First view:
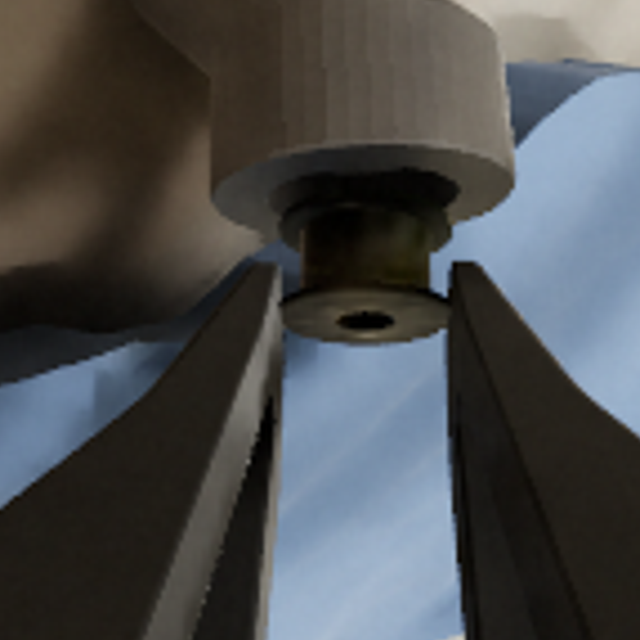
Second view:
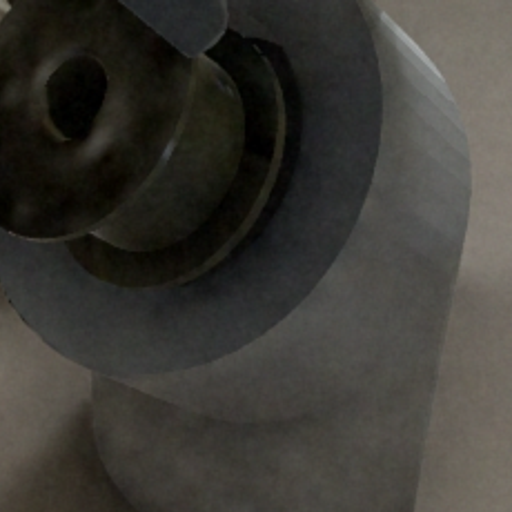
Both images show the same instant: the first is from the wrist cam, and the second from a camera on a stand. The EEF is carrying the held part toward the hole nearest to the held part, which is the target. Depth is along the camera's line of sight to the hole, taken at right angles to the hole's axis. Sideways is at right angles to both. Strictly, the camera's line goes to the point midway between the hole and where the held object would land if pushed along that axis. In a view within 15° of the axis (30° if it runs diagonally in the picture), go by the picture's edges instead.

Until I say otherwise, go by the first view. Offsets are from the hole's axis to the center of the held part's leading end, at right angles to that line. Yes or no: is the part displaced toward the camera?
No
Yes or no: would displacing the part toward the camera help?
Yes
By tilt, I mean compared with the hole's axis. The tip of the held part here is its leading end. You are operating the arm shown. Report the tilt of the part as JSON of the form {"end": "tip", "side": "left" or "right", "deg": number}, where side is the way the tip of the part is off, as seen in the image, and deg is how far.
{"end": "tip", "side": "right", "deg": 3}
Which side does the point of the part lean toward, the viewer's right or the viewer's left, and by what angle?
The viewer's right, 3°
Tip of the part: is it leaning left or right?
Right.
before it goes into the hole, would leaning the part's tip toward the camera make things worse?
no
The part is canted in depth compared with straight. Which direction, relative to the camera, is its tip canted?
Away from the camera
